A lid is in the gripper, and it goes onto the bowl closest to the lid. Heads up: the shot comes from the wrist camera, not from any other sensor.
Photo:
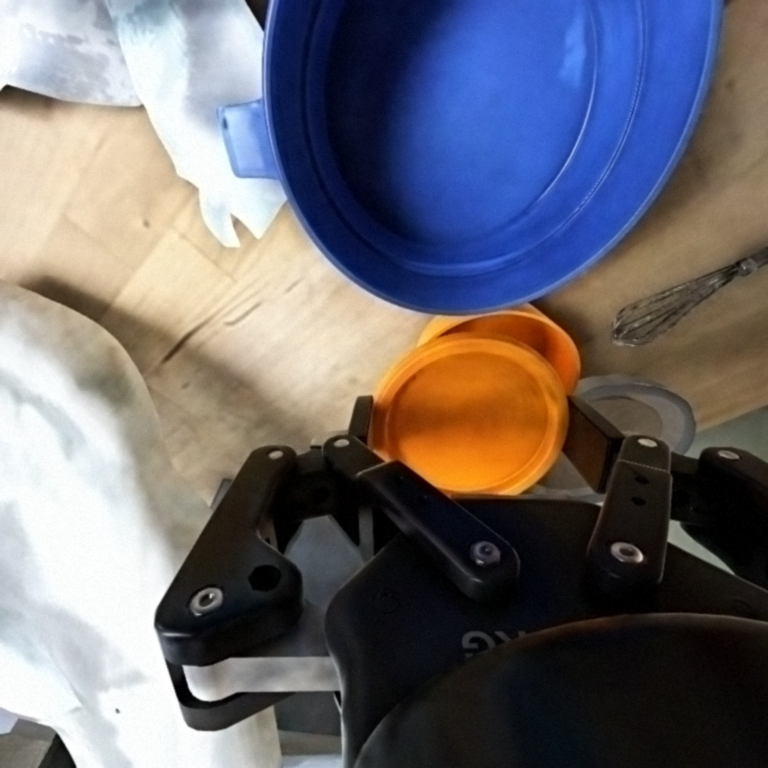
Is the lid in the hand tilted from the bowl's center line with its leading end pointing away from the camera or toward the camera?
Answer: Away
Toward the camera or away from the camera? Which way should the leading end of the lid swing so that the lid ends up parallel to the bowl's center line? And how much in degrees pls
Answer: Toward, 15°
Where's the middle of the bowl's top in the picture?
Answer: (491, 384)
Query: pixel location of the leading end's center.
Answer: (466, 424)
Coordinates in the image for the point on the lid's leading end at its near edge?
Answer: (441, 334)
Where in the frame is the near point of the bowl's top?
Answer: (477, 312)
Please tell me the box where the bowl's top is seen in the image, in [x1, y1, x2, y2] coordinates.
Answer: [406, 311, 580, 441]
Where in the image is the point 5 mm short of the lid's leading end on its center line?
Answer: (468, 430)
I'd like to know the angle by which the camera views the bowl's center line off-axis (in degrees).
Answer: 40°
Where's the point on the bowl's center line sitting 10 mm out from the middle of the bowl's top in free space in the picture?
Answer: (495, 399)
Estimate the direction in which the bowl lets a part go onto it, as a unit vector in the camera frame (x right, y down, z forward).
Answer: [0.04, -0.62, 0.78]
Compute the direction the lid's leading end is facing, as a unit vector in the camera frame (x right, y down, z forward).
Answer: [0.03, -0.39, 0.92]
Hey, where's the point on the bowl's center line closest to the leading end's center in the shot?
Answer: (501, 420)
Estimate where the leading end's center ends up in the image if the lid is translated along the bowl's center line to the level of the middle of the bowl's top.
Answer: (460, 388)
